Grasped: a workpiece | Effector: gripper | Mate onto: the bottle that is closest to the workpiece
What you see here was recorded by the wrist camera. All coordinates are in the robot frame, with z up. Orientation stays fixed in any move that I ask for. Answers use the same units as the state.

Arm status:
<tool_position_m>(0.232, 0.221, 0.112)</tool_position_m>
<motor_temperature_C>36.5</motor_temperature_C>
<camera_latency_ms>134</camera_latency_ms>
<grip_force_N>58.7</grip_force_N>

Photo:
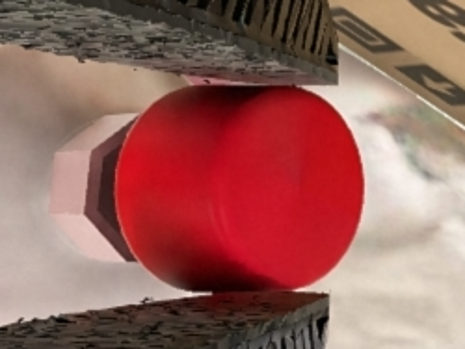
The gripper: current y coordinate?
0.221
